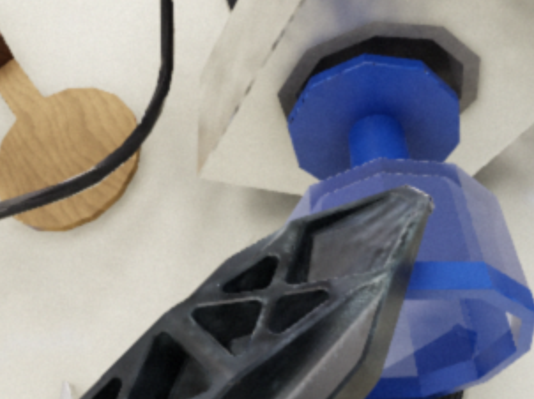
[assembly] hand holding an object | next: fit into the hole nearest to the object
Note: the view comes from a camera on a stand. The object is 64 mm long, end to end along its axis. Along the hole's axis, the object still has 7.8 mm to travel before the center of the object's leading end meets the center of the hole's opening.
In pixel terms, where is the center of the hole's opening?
[382, 96]
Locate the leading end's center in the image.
[374, 125]
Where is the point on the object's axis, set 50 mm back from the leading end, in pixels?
[402, 292]
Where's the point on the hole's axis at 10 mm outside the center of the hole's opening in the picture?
[389, 127]
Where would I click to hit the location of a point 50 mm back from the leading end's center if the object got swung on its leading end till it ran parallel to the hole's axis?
[417, 315]
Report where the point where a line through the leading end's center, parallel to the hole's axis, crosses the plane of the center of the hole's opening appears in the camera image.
[370, 101]
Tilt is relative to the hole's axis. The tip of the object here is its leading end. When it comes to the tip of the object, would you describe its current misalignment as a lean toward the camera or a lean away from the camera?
Away
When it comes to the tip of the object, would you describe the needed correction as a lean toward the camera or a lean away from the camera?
Toward
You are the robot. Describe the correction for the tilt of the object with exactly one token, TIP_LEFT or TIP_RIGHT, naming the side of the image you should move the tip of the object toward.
TIP_LEFT
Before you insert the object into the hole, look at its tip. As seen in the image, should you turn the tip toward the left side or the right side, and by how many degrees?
The left side, 1.8 degrees
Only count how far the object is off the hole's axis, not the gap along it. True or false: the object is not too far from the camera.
False
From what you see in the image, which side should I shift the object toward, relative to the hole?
The right
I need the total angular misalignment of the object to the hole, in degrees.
14.5°
